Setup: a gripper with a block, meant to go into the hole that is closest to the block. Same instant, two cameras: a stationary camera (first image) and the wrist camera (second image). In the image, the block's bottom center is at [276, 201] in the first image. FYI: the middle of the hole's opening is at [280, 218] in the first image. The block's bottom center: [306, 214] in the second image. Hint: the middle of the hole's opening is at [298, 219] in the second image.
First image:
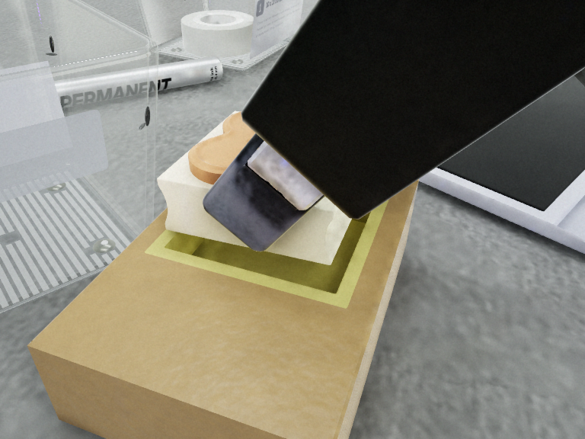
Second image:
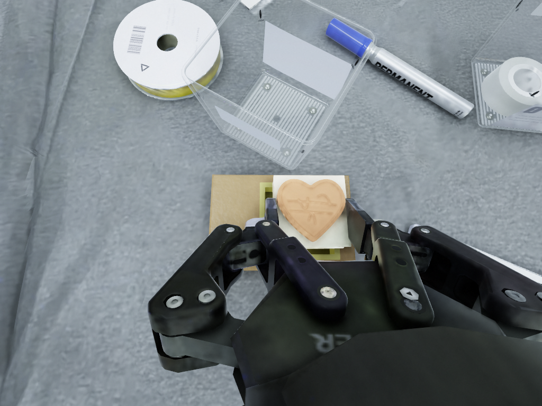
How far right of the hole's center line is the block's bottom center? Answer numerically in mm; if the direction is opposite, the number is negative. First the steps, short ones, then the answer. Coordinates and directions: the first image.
Bottom at [276, 201], hole at [280, 218]
Gap along the axis ≈ 1.9 mm
Pushed straight in, it lands at [276, 206]
Its miss has a component of 3.7 px left
Scale that way ≈ 3.14 px/mm
Offset = 3.7 / 3.14 = 1.2 mm
=> -1.2

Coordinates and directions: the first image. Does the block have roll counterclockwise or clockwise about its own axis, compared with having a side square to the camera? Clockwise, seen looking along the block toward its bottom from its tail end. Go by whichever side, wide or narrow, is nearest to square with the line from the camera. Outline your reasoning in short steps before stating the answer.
Across its bottom, its midline runs from [205, 188] to [353, 215]
Square to the camera, that would run from [197, 203] to [355, 199]
So it's rolled about 22° clockwise
=> clockwise

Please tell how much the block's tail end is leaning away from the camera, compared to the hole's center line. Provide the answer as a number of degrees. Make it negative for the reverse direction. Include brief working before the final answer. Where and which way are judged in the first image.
Bottom at [276, 201]
10 mm back along its center line: [275, 174]
If it were straight, that would be at [276, 174]
The difference has a component of 0.5 px away from the camera
At about 1.67 px/mm, that's 0.5 / 1.67 = 0.3 mm
Its tail end leans asin(0.3 / 10) = 2° that way, so its bottom points towards the camera
=> 2

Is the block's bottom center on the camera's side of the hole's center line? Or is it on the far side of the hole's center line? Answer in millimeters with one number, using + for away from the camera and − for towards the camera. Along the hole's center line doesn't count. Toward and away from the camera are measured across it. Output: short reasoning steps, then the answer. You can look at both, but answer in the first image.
Bottom at [276, 201], hole at [280, 218]
Gap along the axis ≈ 1.9 mm
Pushed straight in, it lands at [276, 206]
Its miss has a component of 11.9 px away from the camera
Scale that way ≈ 1.81 px/mm
Offset = 11.9 / 1.81 = 6.6 mm
=> 6.6
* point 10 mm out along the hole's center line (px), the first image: [280, 191]
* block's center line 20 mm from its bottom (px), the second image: [312, 208]
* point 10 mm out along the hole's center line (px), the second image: [300, 217]
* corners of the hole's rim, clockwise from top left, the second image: [264, 187], [330, 187], [334, 254], [264, 254]
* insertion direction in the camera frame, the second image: [-0.03, 0.22, 0.98]
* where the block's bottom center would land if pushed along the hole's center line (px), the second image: [306, 215]

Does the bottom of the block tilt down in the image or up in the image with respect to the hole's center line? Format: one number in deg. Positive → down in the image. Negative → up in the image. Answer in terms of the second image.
2
